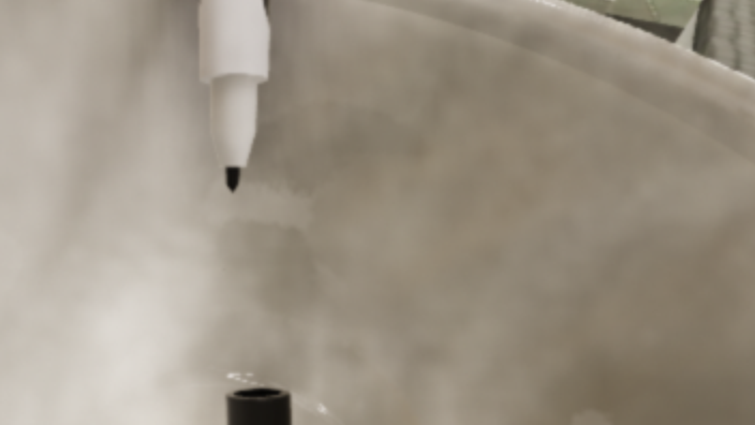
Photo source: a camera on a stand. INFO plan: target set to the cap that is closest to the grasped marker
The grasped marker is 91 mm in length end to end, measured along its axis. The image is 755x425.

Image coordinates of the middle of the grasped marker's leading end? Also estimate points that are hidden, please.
(232, 193)
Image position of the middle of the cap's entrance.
(257, 393)
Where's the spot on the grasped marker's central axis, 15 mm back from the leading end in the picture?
(233, 87)
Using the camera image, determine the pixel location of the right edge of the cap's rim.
(282, 392)
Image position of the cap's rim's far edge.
(257, 389)
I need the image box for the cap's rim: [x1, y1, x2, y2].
[233, 389, 282, 397]
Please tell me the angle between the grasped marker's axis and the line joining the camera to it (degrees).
89 degrees
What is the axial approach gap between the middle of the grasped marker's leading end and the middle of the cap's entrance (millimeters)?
31 mm
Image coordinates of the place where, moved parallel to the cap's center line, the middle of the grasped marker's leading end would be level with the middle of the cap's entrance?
(239, 389)
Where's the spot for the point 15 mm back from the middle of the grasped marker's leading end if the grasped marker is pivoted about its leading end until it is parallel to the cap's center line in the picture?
(228, 93)
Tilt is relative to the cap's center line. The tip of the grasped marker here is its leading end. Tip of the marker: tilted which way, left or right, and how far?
3° to the left
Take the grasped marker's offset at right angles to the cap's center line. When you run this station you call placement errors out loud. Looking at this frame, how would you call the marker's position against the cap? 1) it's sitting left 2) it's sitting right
1
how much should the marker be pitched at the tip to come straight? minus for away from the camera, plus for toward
+11°
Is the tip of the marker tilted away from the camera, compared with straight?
Yes
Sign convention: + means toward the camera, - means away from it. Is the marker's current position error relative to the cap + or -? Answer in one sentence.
The error is -.
